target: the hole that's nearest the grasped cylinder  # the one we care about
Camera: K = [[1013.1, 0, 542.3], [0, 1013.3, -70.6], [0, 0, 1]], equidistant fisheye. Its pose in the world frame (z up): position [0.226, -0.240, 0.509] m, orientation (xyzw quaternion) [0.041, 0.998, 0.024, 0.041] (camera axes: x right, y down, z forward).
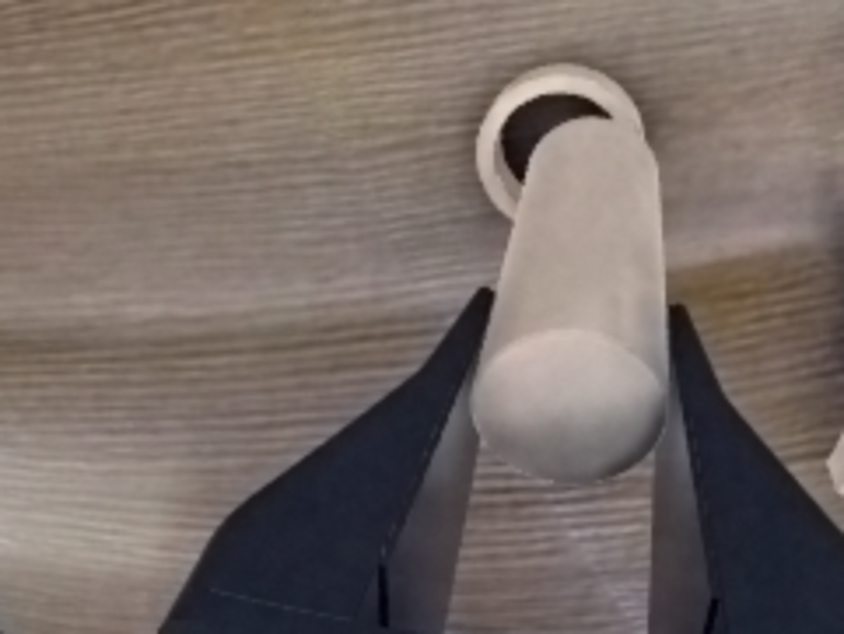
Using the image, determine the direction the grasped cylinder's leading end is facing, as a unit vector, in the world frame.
[-0.01, -0.11, -0.99]
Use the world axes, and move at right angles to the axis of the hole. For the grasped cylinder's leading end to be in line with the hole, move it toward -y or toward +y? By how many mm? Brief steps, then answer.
Move to the right ≈ -8.6 mm, along [-0.97, 0.24, 0.00]
Move further from the camera ≈ 0.6 mm, along [0.24, 0.97, 0.00]
y: -8.6 × 0.24 + 0.6 × 0.97 = -1.5 mm
Answer: -y, 1.5 mm
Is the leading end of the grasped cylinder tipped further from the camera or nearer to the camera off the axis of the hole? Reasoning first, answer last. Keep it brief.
If it were straight, the grasped cylinder would be seen about 17° from end-on
It's seen about 23° from end-on
Its rear end leans 23 - 17 = 6° further from the camera, so its leading end points nearer to the camera
Answer: nearer
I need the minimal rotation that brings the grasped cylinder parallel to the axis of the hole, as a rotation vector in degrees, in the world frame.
[6, -1, 0]
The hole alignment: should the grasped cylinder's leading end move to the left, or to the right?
left
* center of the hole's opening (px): (560, 156)
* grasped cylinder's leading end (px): (592, 178)
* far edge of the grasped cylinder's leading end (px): (582, 235)
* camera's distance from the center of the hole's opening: 25.2 cm
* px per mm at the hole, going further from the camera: 3.9
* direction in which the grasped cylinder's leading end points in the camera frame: [0.08, -0.16, 0.98]
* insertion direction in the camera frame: [0.08, -0.05, 1.00]
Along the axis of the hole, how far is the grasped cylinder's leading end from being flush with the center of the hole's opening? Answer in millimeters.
Unclear from this far: probably 1 to 27 mm. A closer look would help.
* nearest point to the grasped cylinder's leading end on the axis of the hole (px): (555, 174)
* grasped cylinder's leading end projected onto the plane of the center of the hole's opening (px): (594, 160)
